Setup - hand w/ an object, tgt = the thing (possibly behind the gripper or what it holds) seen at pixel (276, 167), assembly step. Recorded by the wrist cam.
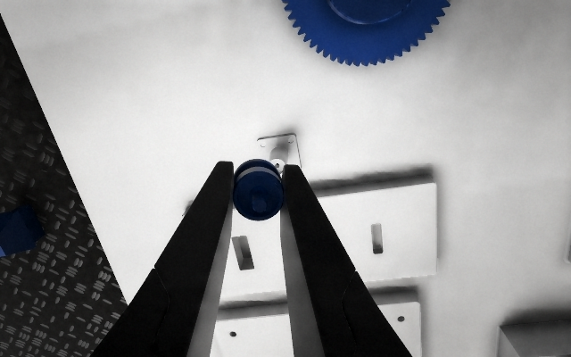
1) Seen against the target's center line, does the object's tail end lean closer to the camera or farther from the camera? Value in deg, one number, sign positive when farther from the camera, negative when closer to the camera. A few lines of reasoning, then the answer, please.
If it were straight, the object would be seen about 25° from end-on
It's seen about 15° from end-on
Its tail end leans 25 - 15 = 10° closer to the camera, so its leading end points farther from the camera
So: -10

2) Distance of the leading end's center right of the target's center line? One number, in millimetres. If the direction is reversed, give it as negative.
-5.5

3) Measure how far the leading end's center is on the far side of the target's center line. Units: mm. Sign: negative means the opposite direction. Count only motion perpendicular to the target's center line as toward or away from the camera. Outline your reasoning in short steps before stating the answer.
Leading end at (256, 182), target at (276, 167)
Gap along the axis ≈ 36.1 mm
Pushed straight on, it lands at (268, 146)
Its miss has a component of 18.7 px closer to the camera
Scale that way ≈ 2.34 px/mm
Offset = 18.7 / 2.34 = 8.0 mm
So: -8.0

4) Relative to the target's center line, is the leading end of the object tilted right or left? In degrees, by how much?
left, 7°

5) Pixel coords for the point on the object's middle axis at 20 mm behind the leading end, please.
(259, 202)

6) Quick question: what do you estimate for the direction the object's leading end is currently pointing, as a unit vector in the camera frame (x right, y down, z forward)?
[-0.11, -0.24, 0.96]
